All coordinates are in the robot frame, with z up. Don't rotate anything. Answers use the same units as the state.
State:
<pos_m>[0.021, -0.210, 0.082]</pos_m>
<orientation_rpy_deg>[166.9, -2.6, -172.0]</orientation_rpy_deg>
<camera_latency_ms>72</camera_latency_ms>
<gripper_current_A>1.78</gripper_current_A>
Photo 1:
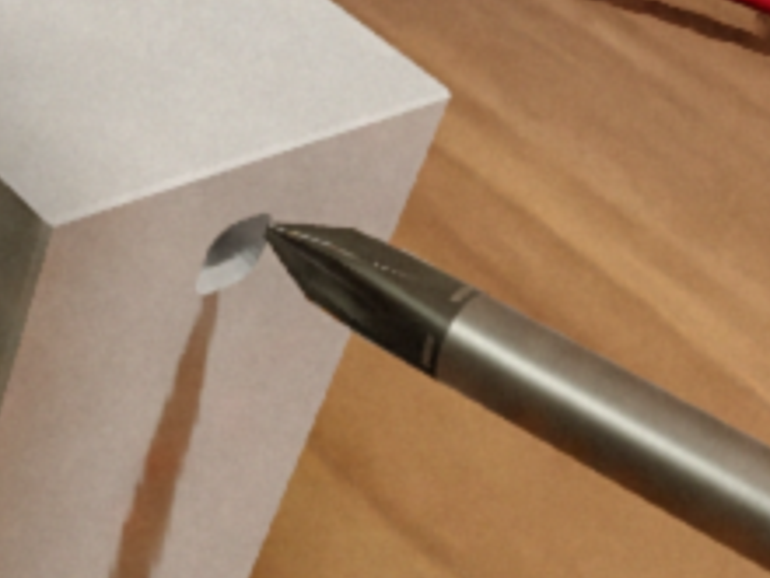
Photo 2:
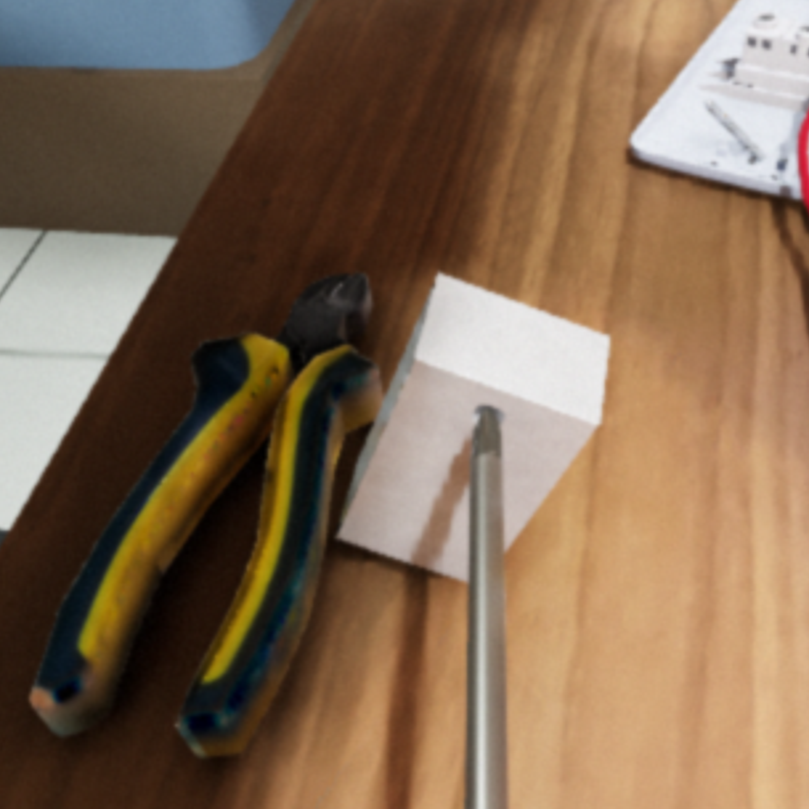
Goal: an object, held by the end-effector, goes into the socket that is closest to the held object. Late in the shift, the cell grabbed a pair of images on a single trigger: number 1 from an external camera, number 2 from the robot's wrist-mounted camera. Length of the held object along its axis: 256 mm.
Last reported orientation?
[166.9, -2.6, -172.0]

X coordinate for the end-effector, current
0.021 m

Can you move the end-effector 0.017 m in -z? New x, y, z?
[0.021, -0.210, 0.065]
